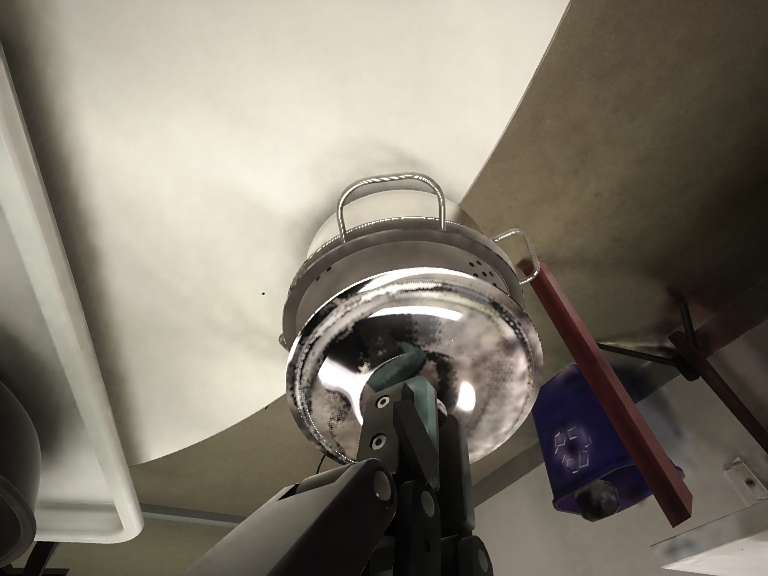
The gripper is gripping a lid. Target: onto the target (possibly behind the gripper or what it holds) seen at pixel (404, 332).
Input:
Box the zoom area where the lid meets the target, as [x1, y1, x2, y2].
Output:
[260, 40, 730, 510]
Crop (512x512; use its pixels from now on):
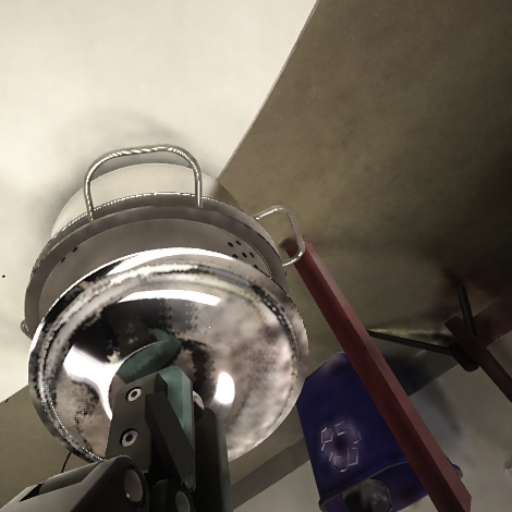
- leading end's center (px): (169,376)
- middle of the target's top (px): (157,318)
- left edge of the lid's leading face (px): (32,398)
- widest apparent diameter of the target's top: 267 px
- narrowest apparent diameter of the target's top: 186 px
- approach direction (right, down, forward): [-0.06, -0.64, 0.77]
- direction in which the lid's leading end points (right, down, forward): [-0.06, -0.42, 0.91]
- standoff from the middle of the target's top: 24 mm
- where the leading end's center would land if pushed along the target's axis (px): (162,326)
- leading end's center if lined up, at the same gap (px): (164,369)
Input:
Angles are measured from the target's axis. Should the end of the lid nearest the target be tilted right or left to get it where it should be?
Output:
right
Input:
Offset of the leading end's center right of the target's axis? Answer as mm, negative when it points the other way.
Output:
+1
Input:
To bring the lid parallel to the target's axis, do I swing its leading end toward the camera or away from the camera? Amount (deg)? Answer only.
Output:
15° toward
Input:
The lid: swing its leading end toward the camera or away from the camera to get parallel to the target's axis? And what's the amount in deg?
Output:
15° toward
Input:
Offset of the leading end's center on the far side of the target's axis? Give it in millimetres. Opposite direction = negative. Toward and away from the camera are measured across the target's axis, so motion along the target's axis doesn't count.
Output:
+5
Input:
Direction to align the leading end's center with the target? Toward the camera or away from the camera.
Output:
toward
